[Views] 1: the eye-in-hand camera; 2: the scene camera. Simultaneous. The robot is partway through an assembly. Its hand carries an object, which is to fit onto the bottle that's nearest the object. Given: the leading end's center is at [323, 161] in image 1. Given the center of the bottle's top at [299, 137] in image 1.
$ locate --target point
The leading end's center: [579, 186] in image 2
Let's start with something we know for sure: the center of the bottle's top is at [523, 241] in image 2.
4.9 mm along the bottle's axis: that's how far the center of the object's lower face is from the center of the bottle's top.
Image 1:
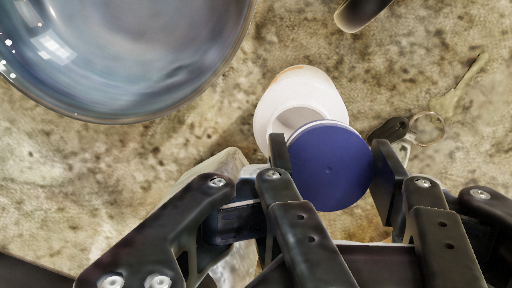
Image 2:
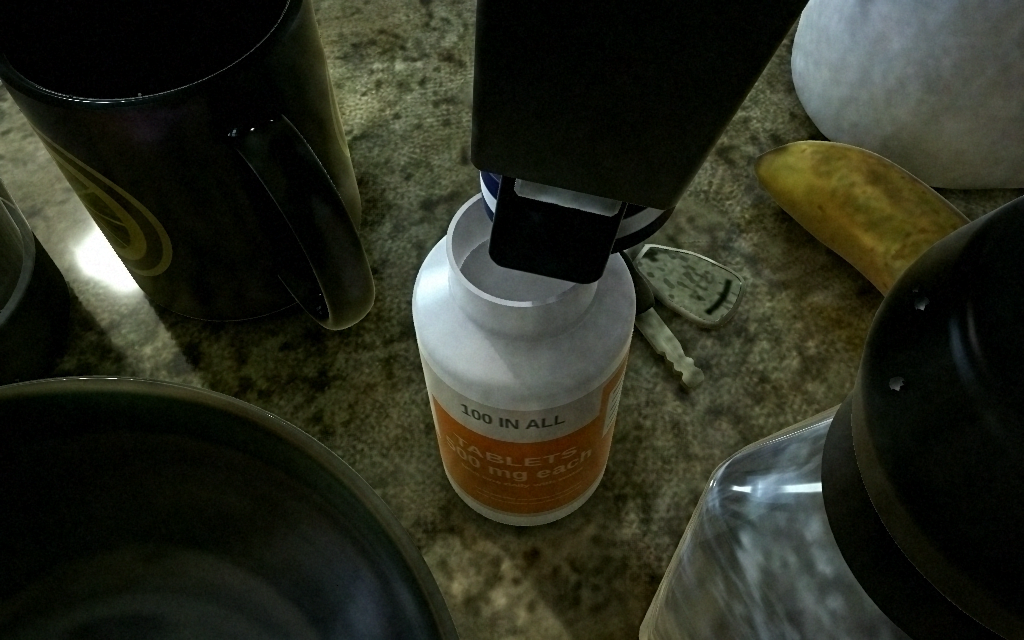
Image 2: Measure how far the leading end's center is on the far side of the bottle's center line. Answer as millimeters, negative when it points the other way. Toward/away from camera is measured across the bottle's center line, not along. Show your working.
Image 2: leading end at [579, 186], bottle at [523, 241]
Image 1: leading end at [323, 161], bottle at [299, 137]
Let g be the gap along the axis, d the offset away from image 2's camera, and s the offset to the right in image 2
s ≈ 11.0 mm
In image 2 it looks 11.0 mm out along the axis: 0.6 g + 0.8 d - 0.04 s = 11.0
In image 1 it looks 11.6 mm across the axis (right is positive): 1.0 d + 0.09 s = 11.6
Solving: g = 4.9 mm, d = 10.6 mm
Answer: +10.6

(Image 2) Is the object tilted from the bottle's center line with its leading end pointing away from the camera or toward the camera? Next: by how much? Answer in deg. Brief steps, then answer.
Leading end at [579, 186]
10 mm back along its center line: [578, 149]
If it were straight, that would be at [582, 153]
The difference has a component of 4.1 px away from the camera
At about 3.84 px/mm, that's 4.1 / 3.84 = 1.1 mm
Its rear end leans asin(1.1 / 10) = 6° that way, so its leading end points toward the camera
Answer: toward, 6°
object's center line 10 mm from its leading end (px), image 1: [327, 167]
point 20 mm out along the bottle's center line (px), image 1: [299, 149]
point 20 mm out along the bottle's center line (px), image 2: [523, 175]
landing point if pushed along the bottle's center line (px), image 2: [578, 202]
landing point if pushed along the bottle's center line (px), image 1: [323, 158]

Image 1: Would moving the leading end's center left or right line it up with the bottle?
left

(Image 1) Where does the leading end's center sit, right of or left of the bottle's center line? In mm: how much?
right, 10.4 mm
